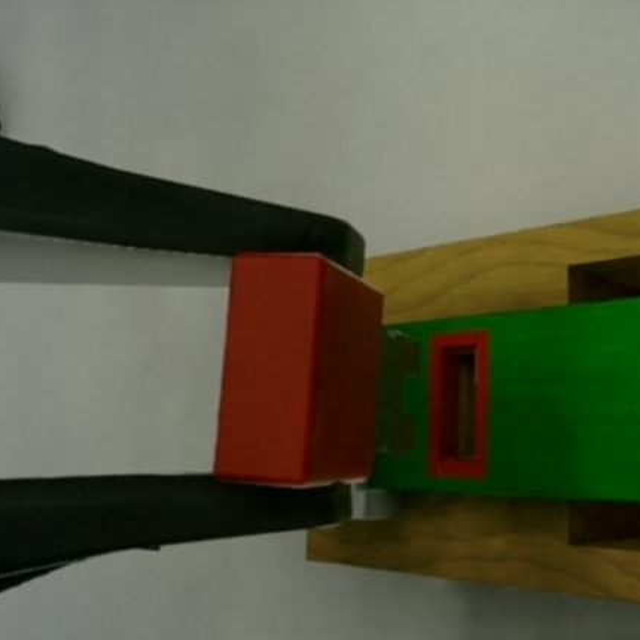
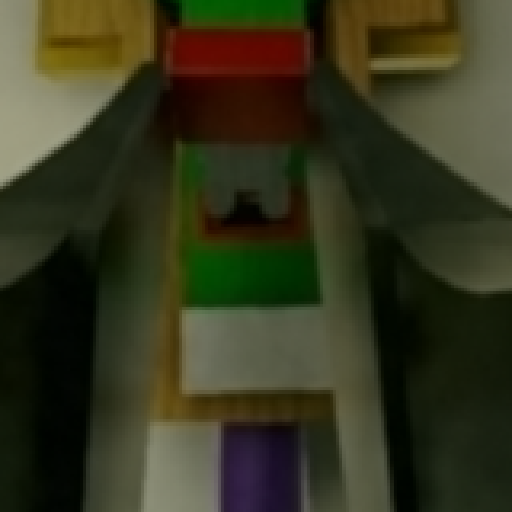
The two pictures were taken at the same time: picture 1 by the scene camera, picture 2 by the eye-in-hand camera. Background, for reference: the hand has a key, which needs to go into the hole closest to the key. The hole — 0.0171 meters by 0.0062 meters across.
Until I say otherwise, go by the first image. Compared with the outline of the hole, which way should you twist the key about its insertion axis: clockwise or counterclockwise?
Twist it counterclockwise.

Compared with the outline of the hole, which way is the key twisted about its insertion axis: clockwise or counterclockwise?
It's twisted clockwise.

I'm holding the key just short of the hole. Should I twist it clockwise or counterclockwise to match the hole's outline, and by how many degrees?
Counterclockwise, 3 degrees.

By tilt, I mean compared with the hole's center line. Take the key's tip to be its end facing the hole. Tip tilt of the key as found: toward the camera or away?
As found, the tip is tilted 27° away from the camera.
